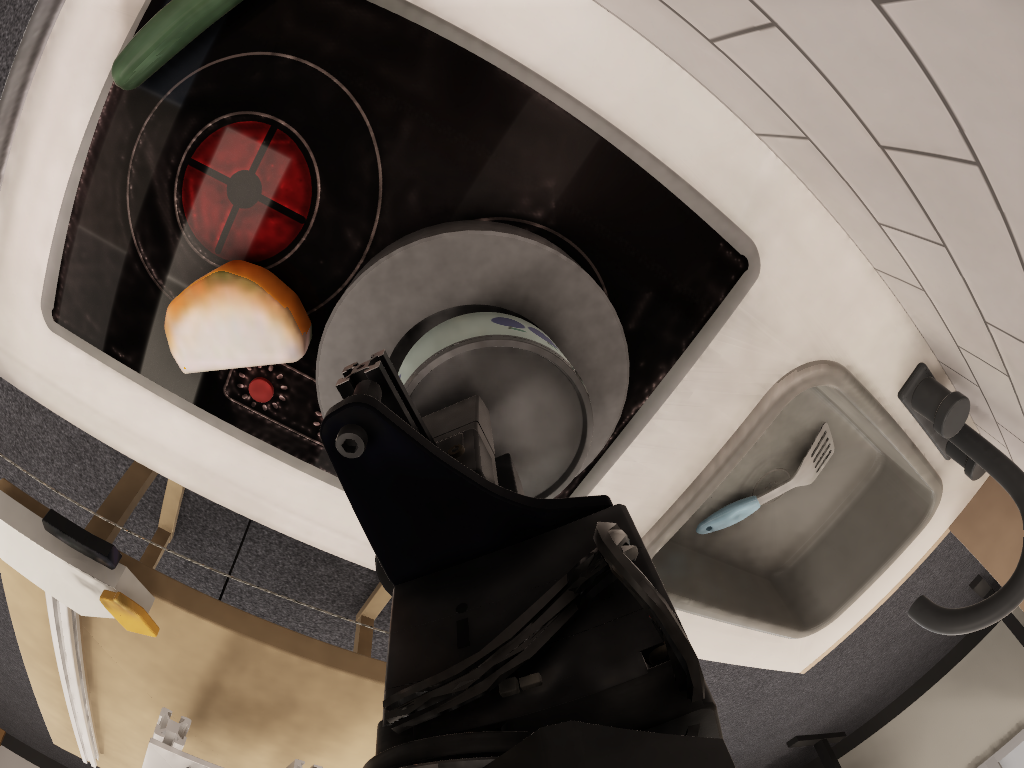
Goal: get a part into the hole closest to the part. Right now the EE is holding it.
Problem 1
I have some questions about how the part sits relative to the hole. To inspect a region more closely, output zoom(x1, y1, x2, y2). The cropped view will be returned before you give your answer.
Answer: zoom(270, 200, 680, 610)
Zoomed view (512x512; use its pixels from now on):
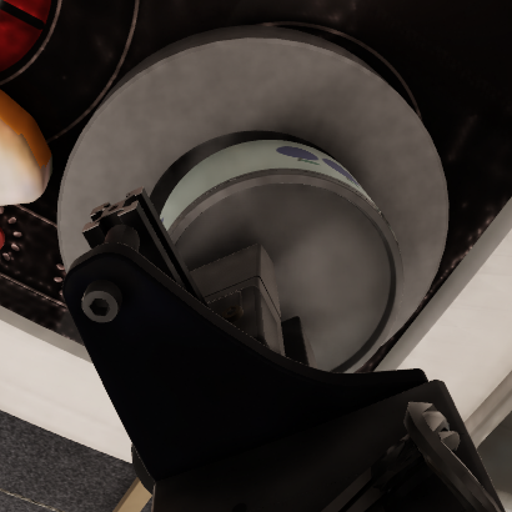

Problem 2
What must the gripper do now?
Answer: Tilt the part's tail end 3° left and 4° away from the camera, pivoting on its leading end. Move the part 3 mm left. Then slide it straight in.
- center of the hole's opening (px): [255, 240]
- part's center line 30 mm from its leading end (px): [281, 297]
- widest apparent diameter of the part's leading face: 221 px
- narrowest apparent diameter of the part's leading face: 201 px
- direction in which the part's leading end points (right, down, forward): [-0.16, -0.37, 0.91]
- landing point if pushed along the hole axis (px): [265, 240]
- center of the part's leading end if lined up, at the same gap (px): [256, 247]
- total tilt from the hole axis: 5°
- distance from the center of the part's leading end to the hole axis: 3 mm
